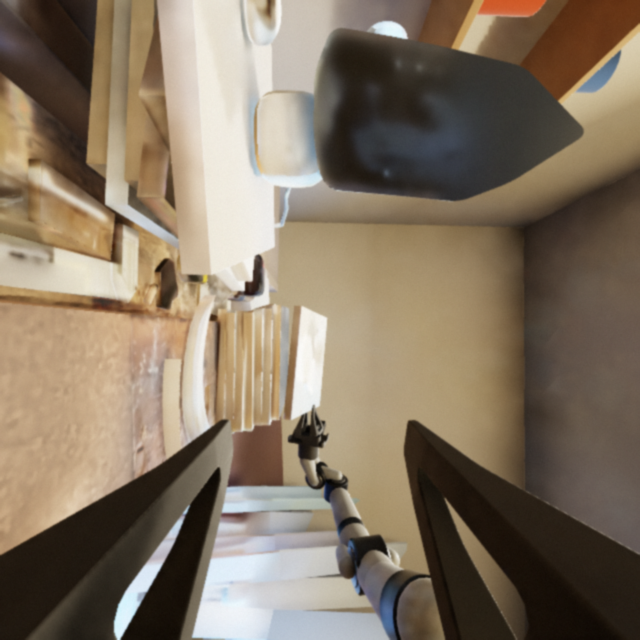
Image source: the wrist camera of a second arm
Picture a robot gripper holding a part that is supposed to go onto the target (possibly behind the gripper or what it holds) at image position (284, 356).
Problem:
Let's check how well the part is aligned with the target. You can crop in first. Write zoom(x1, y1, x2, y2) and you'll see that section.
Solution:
zoom(160, 190, 420, 450)
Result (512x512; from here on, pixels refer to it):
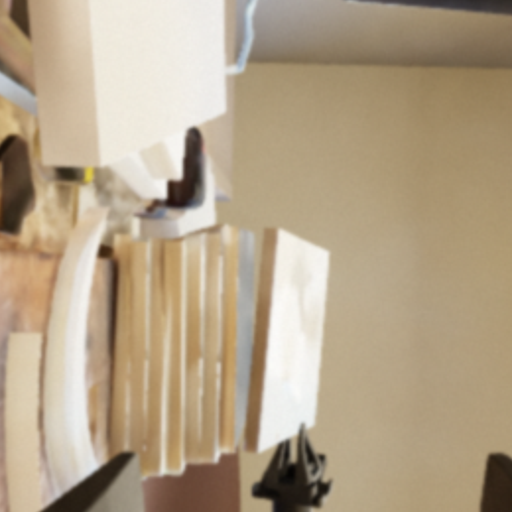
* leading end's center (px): (285, 337)
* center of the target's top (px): (245, 328)
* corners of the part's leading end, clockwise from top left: (264, 227), (317, 251), (302, 423), (242, 451)
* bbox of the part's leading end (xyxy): [242, 227, 317, 451]
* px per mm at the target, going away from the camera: 0.1
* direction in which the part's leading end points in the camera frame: [-0.96, -0.06, 0.28]

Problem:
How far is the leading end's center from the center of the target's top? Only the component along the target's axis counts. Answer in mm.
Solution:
Unclear from this far: roughly 26 to 114 mm. A closer look would help.
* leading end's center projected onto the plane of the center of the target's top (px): (246, 336)
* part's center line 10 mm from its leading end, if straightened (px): (293, 337)

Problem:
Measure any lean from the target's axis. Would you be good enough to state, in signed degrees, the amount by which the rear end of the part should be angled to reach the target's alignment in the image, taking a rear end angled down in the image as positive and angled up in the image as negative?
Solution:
-4°

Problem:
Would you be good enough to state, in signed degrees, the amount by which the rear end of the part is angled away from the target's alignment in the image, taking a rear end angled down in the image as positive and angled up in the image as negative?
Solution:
+4°

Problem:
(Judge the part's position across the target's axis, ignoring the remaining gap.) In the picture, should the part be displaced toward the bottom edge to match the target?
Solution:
No

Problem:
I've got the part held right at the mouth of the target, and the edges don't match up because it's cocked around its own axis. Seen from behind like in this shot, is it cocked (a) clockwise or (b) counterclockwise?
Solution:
a

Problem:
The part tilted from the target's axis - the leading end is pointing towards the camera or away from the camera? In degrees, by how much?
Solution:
16° away
